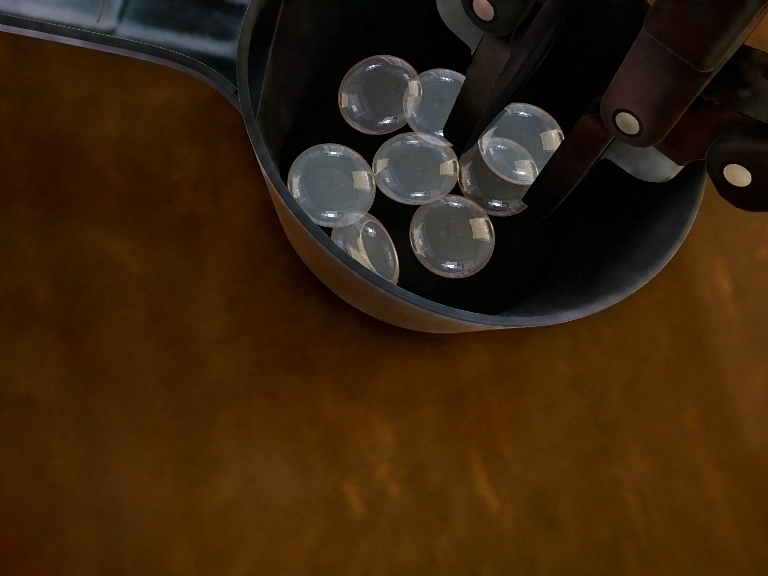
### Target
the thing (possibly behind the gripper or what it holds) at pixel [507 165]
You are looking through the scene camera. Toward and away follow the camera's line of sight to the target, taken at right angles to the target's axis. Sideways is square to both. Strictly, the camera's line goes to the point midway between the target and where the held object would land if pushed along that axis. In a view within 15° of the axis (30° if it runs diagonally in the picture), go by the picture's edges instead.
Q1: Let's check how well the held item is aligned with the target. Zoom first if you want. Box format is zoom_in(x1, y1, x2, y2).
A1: zoom_in(460, 120, 570, 230)
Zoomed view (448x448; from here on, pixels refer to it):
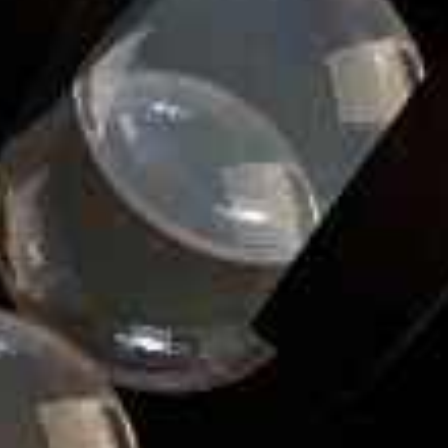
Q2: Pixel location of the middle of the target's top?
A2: (191, 183)
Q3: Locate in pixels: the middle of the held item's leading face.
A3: (230, 131)
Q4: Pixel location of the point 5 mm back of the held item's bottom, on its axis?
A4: (263, 80)
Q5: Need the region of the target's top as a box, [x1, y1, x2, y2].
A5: [92, 89, 290, 279]
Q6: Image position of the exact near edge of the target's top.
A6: (135, 255)
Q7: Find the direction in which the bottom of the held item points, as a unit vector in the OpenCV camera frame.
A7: [-0.21, 0.39, 0.90]
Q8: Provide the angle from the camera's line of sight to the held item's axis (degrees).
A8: 38.1
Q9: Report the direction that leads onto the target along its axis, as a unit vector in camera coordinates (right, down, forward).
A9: [-0.23, 0.32, 0.92]
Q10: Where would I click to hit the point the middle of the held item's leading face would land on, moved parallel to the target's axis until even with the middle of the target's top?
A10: (194, 177)
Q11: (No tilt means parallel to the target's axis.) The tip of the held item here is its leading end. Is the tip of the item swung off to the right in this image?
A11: Yes.
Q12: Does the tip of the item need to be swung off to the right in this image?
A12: No.
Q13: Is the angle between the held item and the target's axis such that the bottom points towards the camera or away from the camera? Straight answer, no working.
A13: towards
